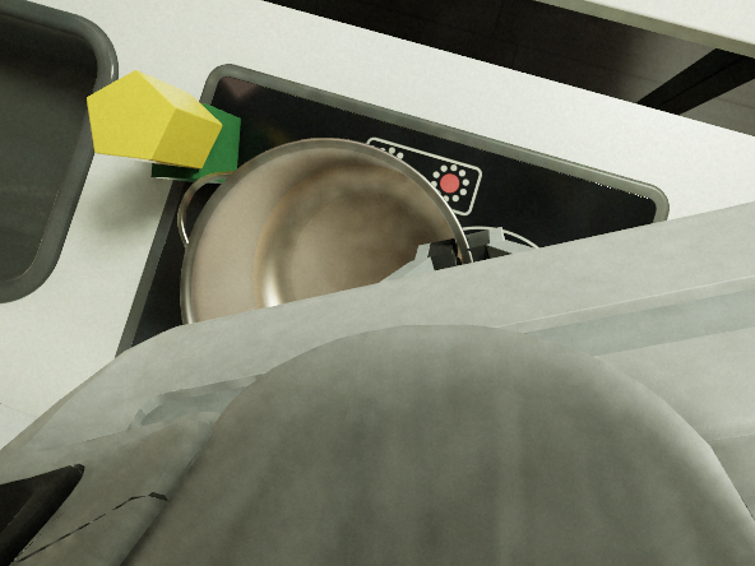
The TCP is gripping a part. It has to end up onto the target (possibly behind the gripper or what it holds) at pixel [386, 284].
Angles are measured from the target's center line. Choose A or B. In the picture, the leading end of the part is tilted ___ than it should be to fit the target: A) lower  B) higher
B
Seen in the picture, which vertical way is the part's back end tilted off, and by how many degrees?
Down, 2°
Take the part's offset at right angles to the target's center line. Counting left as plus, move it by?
-4.5 mm
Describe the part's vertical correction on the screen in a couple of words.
Move it down
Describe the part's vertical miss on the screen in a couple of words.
Too far up
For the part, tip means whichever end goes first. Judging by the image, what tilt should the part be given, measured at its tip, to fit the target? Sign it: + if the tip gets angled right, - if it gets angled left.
-7°
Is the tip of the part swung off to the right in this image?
Yes.
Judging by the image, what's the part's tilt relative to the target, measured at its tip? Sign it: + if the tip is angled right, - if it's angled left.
7°
